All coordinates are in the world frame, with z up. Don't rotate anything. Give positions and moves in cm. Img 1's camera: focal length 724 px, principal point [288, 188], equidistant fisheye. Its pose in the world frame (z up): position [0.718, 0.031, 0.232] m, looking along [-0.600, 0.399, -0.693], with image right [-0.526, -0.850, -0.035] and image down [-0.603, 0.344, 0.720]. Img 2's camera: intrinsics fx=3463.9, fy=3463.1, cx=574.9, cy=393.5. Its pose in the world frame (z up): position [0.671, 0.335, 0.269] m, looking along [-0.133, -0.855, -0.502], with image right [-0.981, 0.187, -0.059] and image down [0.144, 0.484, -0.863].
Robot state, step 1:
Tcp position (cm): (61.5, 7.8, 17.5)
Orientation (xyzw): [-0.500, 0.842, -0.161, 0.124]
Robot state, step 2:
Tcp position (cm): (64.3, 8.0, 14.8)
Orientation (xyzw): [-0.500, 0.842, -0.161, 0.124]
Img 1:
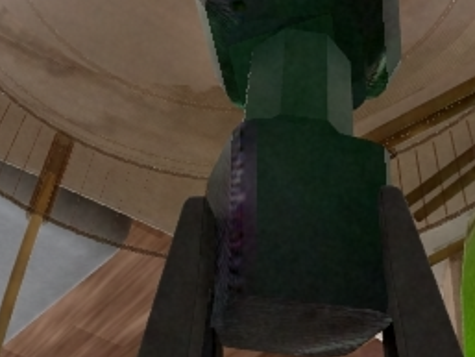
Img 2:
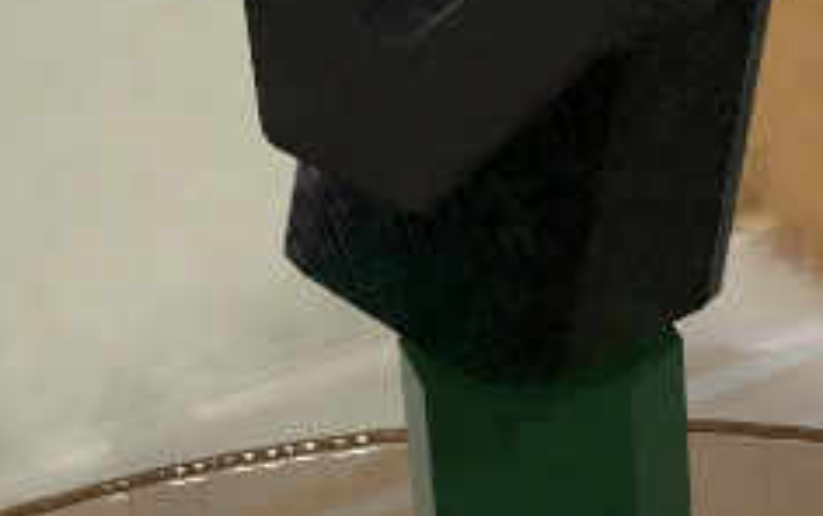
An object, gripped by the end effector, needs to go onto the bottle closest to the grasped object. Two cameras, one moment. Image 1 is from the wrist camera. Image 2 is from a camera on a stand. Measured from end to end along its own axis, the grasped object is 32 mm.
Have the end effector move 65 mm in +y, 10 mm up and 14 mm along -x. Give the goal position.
(62.9, 14.5, 15.8)
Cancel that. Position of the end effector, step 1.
(61.5, 7.8, 17.5)
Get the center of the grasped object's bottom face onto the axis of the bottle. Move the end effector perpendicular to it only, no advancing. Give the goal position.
(64.1, 8.2, 14.8)
